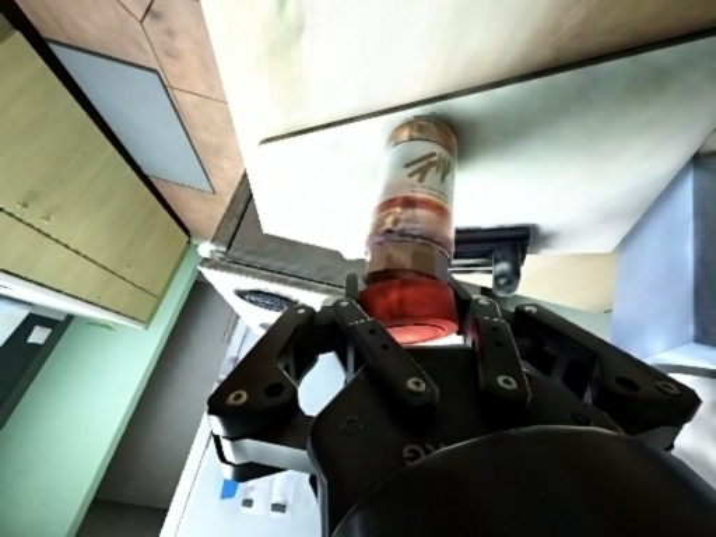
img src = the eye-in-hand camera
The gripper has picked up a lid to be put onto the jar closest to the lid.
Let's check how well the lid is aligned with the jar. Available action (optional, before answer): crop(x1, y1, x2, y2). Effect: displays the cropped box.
crop(350, 220, 490, 360)
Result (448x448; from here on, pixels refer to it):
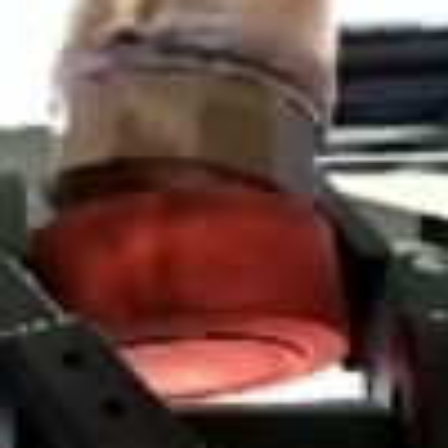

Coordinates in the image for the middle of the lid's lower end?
(169, 256)

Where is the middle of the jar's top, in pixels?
(173, 218)

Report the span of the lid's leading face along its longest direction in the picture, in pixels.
319 px

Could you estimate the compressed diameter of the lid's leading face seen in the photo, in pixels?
118 px

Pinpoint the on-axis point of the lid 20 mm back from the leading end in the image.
(183, 368)

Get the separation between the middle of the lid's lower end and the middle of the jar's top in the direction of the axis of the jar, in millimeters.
7 mm

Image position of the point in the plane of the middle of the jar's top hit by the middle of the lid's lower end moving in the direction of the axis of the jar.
(173, 220)

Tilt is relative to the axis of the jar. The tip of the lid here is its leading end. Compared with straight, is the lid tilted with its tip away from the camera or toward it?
It's tilted with its tip away from the camera.

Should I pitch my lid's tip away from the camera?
No.

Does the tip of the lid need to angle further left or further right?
Further right

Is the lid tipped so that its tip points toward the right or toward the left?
Its tip points toward the left.
